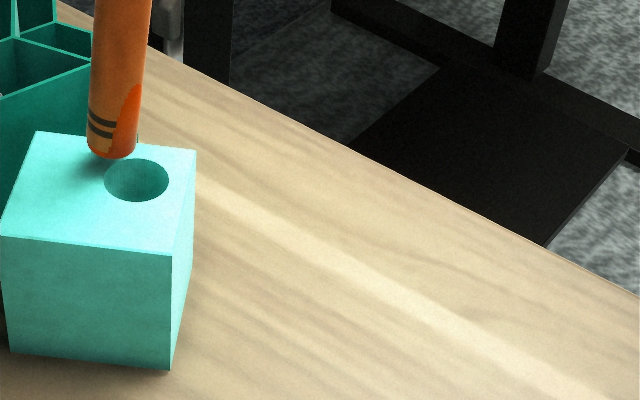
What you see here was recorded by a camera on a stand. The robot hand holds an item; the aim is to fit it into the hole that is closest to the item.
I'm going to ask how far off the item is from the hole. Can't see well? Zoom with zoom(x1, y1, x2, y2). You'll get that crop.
zoom(0, 0, 320, 320)
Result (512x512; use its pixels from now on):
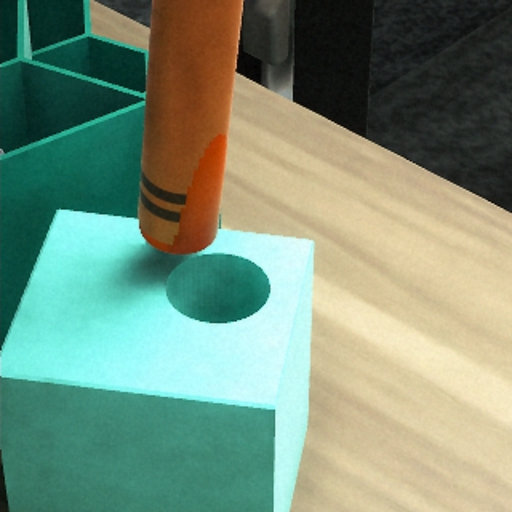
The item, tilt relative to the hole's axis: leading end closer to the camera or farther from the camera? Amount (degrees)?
4° farther
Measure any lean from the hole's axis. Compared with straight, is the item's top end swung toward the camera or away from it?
The top end is swung toward the camera.
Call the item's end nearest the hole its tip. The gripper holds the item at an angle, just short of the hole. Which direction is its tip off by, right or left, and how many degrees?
Left, 5 degrees
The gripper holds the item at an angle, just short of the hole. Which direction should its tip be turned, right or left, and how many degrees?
Right, 5 degrees
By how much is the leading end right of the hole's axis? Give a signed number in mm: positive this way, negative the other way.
-7
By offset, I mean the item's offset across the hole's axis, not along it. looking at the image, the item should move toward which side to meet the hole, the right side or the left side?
the right side
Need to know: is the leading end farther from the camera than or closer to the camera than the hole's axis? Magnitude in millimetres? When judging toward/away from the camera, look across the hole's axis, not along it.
8 mm farther
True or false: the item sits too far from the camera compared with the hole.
True
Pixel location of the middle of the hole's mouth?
[218, 287]
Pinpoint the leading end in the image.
[178, 228]
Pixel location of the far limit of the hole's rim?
[217, 253]
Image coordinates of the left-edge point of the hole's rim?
[165, 288]
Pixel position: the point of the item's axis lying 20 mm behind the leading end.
[185, 147]
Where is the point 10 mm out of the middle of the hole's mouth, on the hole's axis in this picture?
[217, 246]
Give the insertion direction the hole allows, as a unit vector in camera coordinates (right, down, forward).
[-0.10, 0.72, 0.68]
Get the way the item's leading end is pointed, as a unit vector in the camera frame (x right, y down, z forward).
[-0.20, 0.68, 0.71]
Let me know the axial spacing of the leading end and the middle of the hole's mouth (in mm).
8
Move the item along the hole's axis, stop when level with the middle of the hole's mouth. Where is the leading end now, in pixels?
[179, 259]
